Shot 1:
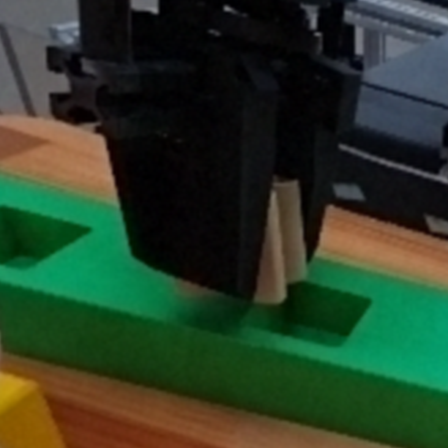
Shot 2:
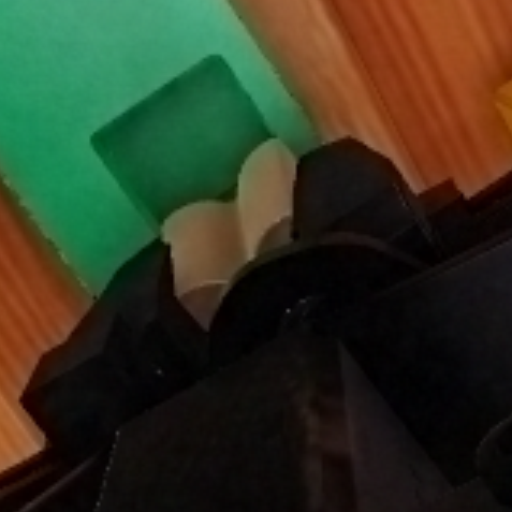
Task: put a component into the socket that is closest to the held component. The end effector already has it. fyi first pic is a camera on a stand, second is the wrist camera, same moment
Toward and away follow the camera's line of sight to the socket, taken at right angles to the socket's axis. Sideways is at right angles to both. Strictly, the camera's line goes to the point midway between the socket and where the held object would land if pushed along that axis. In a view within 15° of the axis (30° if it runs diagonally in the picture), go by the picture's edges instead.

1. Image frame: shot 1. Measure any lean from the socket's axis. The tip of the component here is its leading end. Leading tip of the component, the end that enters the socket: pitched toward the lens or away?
Toward the lens
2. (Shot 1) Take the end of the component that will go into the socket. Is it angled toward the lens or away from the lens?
Toward the lens
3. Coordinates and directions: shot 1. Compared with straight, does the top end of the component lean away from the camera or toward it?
away
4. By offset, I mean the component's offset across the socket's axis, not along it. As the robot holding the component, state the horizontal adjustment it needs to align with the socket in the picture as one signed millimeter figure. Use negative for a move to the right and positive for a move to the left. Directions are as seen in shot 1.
-14.6 mm
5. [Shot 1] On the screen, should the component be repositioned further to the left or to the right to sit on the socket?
It should be repositioned further to the right.
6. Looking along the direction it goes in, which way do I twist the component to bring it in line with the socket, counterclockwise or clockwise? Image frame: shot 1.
Twist it 8° clockwise.
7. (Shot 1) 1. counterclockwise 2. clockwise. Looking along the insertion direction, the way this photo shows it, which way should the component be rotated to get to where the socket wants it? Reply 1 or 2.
2
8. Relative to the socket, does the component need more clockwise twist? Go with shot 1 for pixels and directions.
Yes.
